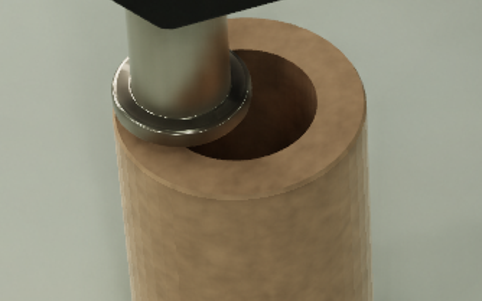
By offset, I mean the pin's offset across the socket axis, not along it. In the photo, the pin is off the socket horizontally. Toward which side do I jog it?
The right side
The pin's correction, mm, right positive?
7.2 mm
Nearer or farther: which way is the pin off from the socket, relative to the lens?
Farther
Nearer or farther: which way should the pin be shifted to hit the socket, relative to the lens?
Nearer
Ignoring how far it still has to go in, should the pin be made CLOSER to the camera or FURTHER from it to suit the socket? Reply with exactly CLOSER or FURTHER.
CLOSER
